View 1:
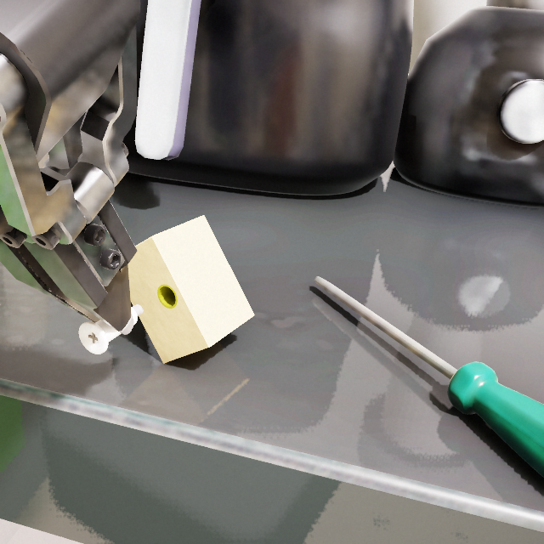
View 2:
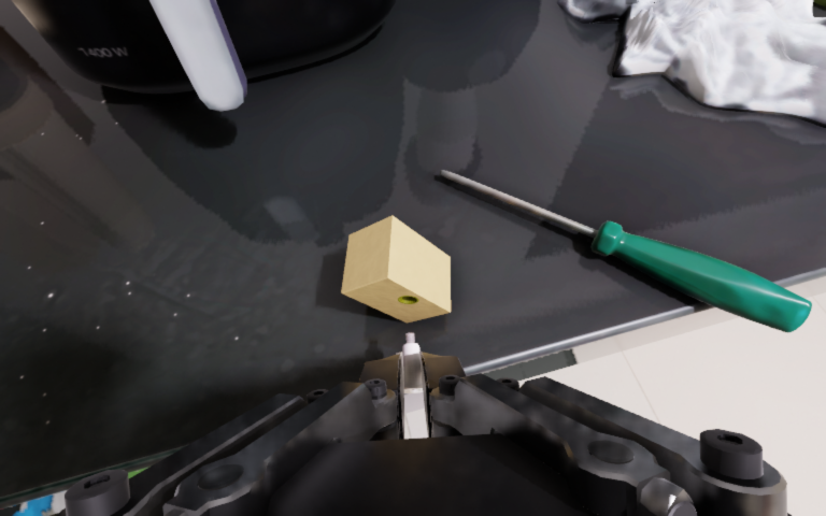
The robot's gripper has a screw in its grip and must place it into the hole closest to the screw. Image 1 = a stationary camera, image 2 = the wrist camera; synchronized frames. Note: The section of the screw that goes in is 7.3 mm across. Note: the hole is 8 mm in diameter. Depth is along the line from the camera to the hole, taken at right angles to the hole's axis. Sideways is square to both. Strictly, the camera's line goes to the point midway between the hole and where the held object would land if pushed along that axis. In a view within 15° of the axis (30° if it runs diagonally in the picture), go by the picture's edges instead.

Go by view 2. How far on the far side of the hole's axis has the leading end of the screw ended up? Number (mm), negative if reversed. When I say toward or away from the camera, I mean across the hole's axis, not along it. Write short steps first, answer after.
View 2: leading end at x=410, y=333, hole at x=408, y=300
View 1: leading end at x=139, y=308, hole at x=167, y=296
Let g be the gap along the axis, d the offset away from view 2's camera, and s the offset to the right in view 2
s ≈ 1.4 mm
In view 2 it looks 14.0 mm out along the axis: 0.92 g + 0.39 d = 14.0
In view 1 it looks -0.9 mm across the axis (down is positive): 0.74 d + 0.67 s = -0.9
Solving: g = 16.3 mm, d = -2.5 mm
Final answer: -2.5
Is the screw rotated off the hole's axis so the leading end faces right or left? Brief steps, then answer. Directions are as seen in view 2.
Leading end at x=410, y=333
20 mm back along its center line: x=412, y=381
If it were straight, that would be at x=408, y=382
The difference has a component of 4.7 px right
At about 2.52 px/mm, that's 4.7 / 2.52 = 1.9 mm
Its rear end leans asin(1.9 / 20) = 5° that way, so its leading end points left
Final answer: left
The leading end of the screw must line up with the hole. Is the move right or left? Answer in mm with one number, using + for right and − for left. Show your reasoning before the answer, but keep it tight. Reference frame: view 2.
Leading end at x=410, y=333, hole at x=408, y=300
Gap along the axis ≈ 16.3 mm
Pushed straight in, it lands at x=411, y=297
Its miss has a component of 3.3 px right
Scale that way ≈ 2.24 px/mm
Offset = 3.3 / 2.24 = 1.5 mm
Final answer: -1.5
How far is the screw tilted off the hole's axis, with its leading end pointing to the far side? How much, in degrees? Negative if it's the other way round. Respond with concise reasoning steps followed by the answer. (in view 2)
If it were straight, the screw would be seen about 72° from end-on
It's seen about 72° from end-on
Its rear end leans 72 - 72 = 0°
Final answer: 0
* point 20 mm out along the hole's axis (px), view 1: x=128, y=317
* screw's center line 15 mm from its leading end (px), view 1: x=110, y=327
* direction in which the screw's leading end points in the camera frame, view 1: [0.44, -0.35, 0.83]
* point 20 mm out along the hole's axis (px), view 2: x=406, y=343
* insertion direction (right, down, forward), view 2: [0.04, -0.87, 0.49]
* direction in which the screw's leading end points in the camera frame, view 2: [-0.06, -0.87, 0.49]
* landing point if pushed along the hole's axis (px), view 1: x=170, y=291
